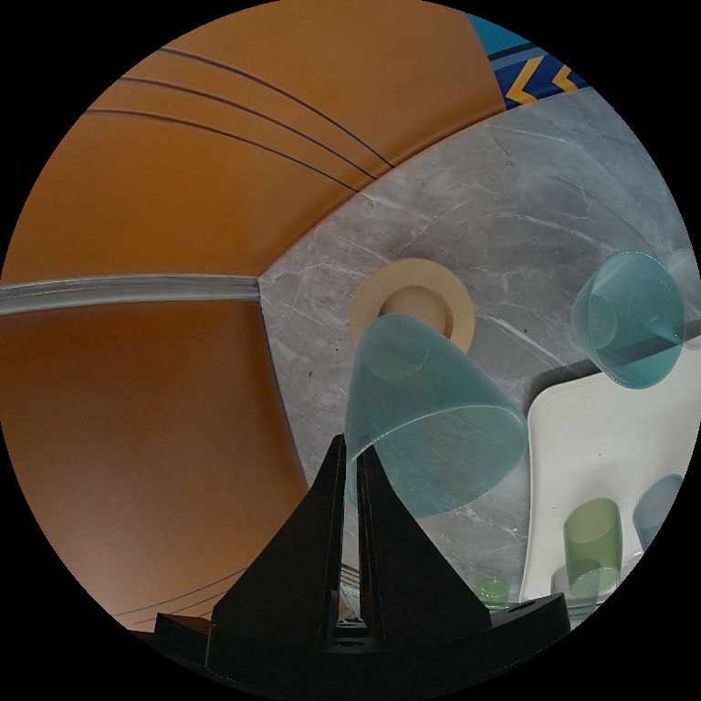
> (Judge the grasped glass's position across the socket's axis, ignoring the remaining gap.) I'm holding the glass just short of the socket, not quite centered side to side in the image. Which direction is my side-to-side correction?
Rightward.
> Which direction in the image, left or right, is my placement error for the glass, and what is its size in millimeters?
Left, 19 mm
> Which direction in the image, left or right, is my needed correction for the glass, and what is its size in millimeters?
Right, 19 mm
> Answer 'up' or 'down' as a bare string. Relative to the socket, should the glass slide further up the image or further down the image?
up
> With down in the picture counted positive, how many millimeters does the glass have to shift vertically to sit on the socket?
-16 mm
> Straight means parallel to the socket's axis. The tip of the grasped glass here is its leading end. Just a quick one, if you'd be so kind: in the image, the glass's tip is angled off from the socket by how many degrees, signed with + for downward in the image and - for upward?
-13°
